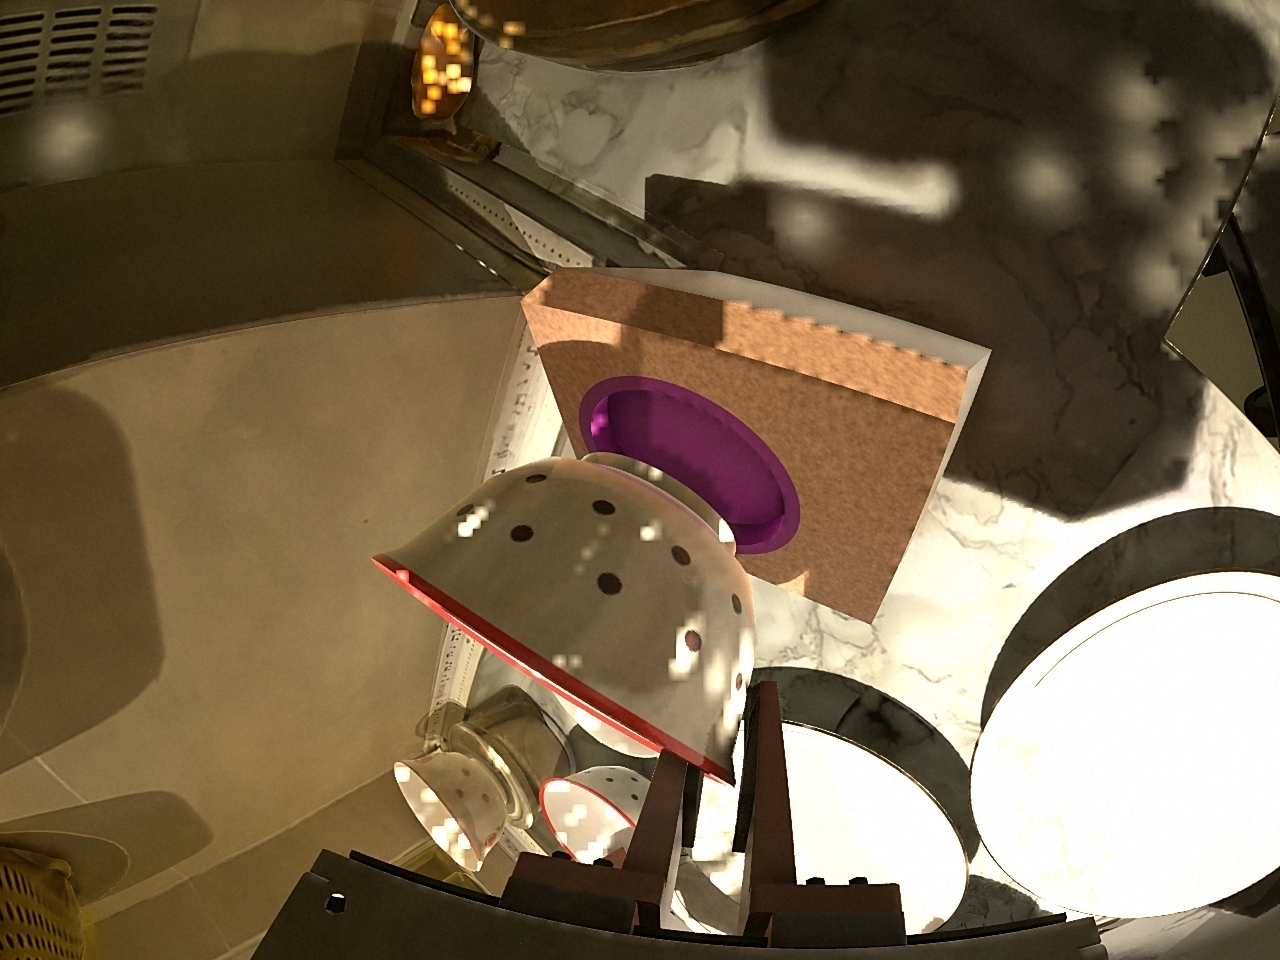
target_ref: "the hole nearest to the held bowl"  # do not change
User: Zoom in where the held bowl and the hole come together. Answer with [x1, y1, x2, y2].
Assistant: [410, 100, 970, 660]
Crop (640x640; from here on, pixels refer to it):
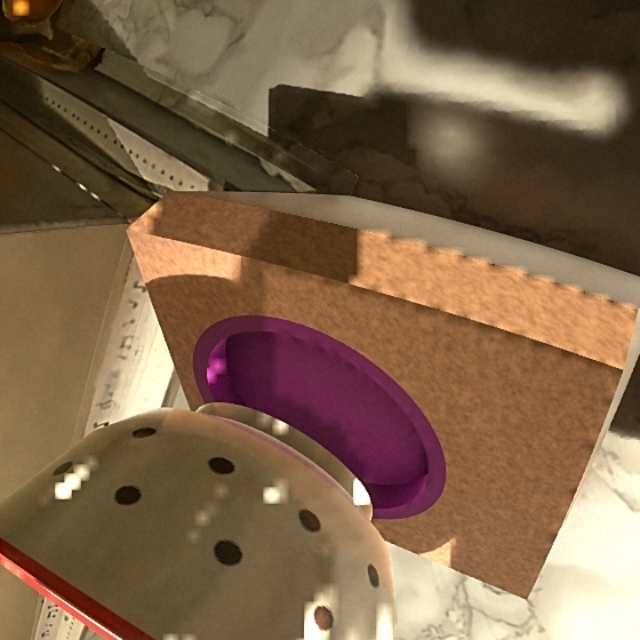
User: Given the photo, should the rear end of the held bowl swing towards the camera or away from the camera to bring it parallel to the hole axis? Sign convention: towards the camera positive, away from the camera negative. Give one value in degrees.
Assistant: 5
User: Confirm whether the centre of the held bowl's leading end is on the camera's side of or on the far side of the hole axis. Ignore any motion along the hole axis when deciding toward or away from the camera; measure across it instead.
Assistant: Camera's side
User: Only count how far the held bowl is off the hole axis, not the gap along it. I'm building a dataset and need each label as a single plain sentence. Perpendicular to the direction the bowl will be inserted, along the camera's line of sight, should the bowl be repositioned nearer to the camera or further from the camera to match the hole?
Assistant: It should be repositioned further from the camera.
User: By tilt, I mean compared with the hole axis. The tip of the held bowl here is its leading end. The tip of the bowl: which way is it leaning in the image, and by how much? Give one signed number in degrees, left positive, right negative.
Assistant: 2°
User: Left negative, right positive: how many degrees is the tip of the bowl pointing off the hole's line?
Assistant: -2°
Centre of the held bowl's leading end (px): [280, 470]
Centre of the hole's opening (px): [311, 428]
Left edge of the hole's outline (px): [208, 359]
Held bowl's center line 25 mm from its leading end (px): [230, 548]
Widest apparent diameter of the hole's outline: 252 px
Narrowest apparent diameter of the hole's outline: 130 px
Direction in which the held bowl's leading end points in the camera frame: [0.50, -0.77, 0.39]
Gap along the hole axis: 25.0 mm
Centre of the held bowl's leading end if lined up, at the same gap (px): [269, 491]
